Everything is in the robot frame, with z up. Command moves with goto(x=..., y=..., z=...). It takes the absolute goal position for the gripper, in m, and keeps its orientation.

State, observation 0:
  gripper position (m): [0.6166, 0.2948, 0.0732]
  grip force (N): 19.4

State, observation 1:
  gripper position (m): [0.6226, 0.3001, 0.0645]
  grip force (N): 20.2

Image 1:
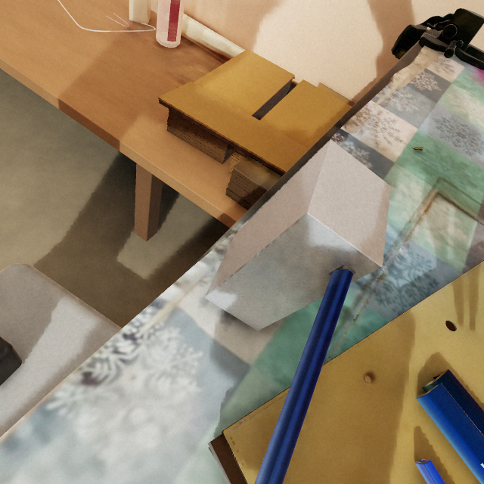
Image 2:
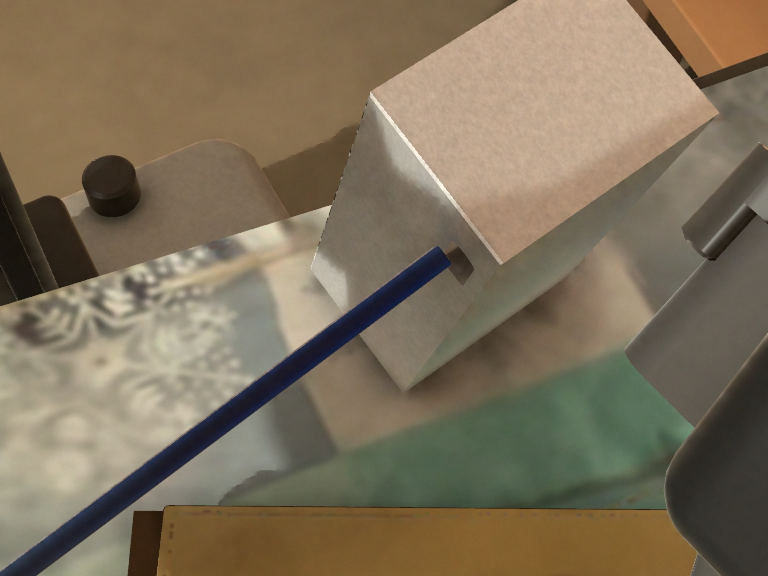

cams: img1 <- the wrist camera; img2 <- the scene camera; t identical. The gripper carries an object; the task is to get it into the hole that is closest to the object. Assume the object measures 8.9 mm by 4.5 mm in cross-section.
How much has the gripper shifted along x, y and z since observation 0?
[0.0060, 0.0053, -0.0087]
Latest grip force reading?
20.2 N
